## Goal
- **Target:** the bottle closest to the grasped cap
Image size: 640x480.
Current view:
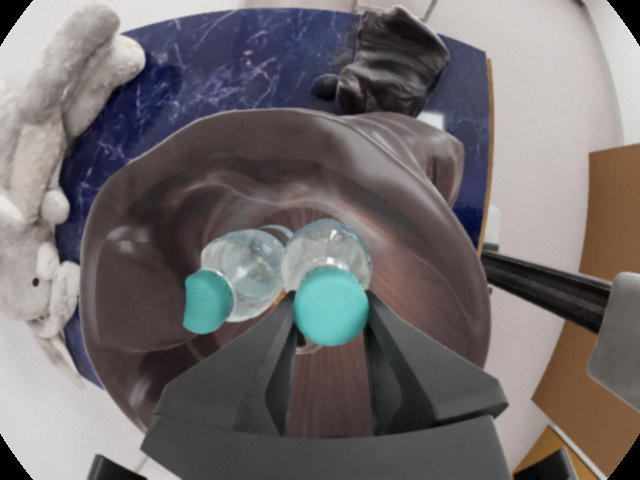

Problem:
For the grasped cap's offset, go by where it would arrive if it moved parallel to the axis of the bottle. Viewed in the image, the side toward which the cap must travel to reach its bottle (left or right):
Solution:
Left
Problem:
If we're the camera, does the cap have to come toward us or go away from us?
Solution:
toward us
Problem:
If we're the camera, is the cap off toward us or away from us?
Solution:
away from us
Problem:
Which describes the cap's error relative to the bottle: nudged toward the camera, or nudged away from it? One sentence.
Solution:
It's nudged away from the camera.
